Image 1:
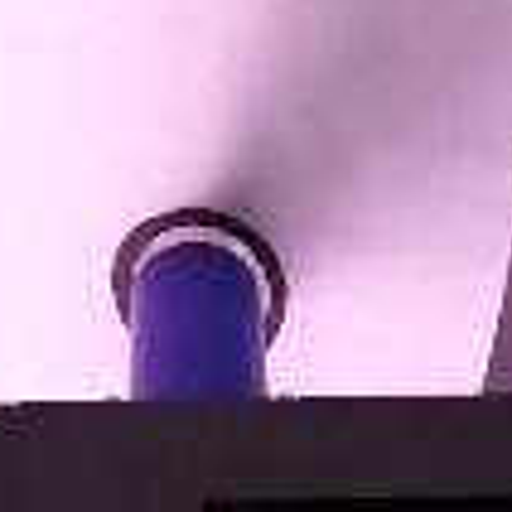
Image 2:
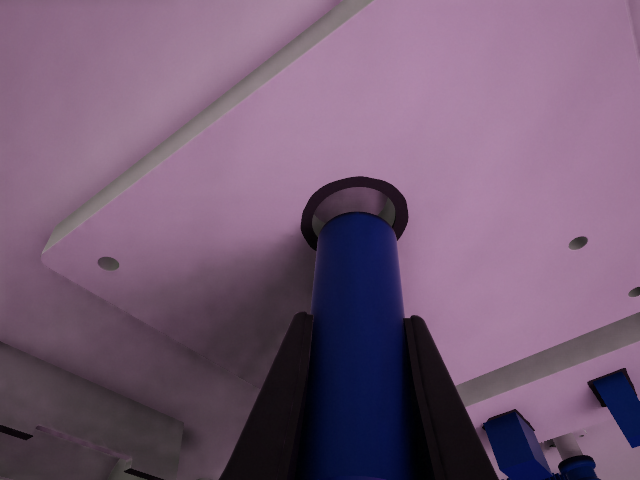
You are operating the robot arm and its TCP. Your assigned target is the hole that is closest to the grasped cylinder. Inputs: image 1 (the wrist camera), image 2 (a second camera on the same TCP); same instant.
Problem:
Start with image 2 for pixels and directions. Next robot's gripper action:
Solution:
Tilt the grasped cylinder's tail end 8° right and 5° farther from the camera, pivoting on its leading end. Move the grasped cylinder 2 mm closer to the camera. Then guide it straight in.
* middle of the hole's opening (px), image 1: (199, 291)
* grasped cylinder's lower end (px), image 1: (195, 297)
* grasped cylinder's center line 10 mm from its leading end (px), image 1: (196, 356)
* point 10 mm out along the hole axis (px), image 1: (189, 344)
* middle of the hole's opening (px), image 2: (354, 221)
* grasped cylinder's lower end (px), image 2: (356, 241)
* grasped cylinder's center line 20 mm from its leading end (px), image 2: (357, 319)
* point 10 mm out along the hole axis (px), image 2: (361, 255)
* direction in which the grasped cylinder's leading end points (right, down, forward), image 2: [0.06, -0.64, 0.77]
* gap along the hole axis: 4 mm
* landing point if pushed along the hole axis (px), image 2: (354, 228)
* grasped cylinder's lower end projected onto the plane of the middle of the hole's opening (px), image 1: (199, 277)
